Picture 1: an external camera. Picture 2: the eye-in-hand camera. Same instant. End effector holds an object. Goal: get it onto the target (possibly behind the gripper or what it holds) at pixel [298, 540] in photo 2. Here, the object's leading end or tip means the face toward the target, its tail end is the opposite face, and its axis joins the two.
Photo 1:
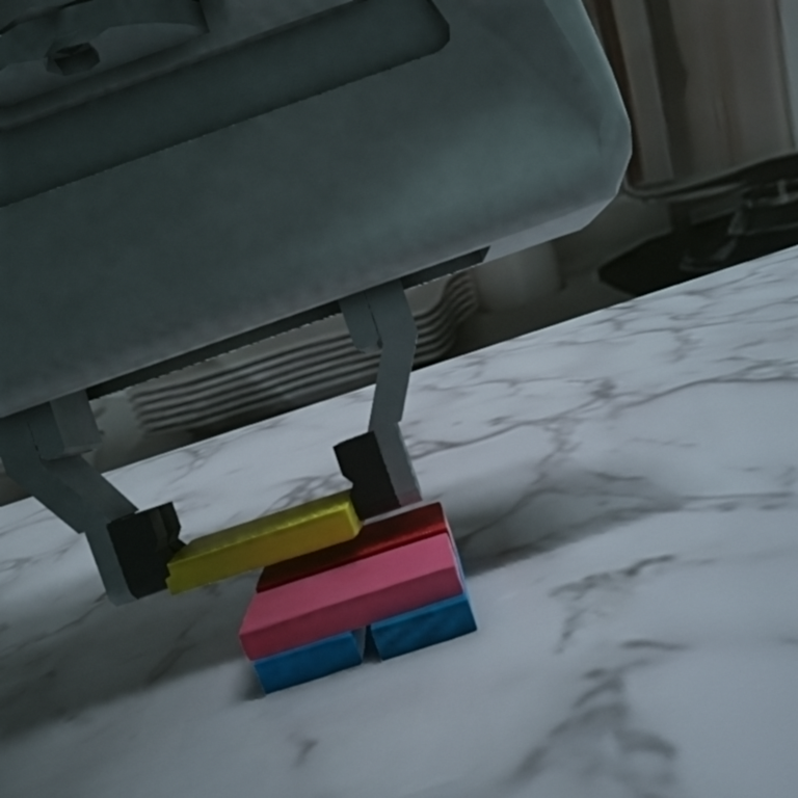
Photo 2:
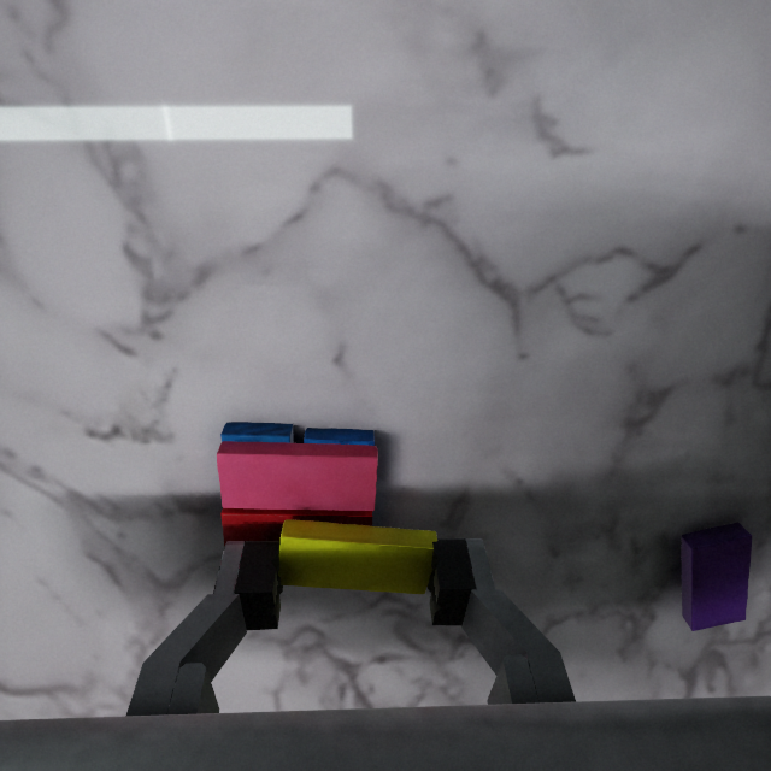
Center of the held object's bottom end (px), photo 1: (273, 553)
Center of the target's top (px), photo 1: (351, 541)
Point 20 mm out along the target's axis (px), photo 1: (322, 459)
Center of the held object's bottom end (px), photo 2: (356, 548)
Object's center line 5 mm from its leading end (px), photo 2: (356, 562)
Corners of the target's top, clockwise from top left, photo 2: (219, 513), (373, 516), (370, 566), (225, 564)
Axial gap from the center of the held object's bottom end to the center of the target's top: 3 mm
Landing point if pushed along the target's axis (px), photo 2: (356, 539)
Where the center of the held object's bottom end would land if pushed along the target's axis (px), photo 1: (278, 566)
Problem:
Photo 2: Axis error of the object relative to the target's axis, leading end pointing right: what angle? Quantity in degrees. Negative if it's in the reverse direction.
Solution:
-1
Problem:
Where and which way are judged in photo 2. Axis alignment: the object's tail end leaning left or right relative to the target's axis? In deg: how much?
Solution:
Right, 1°
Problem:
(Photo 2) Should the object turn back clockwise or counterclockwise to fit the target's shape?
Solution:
counterclockwise
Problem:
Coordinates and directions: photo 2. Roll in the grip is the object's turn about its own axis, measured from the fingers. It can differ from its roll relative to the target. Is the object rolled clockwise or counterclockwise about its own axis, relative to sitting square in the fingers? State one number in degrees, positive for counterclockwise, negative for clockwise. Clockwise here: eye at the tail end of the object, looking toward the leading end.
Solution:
-7
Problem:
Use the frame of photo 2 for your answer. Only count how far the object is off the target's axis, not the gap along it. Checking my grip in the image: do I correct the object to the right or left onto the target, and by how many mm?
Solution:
Left, 17 mm
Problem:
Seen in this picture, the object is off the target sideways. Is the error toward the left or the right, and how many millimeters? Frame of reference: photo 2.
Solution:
Toward the right, 17 mm
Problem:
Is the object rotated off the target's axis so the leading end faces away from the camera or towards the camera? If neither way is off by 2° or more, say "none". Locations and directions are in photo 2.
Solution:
Towards
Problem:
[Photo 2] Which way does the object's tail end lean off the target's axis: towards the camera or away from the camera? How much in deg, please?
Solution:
Away, 4°
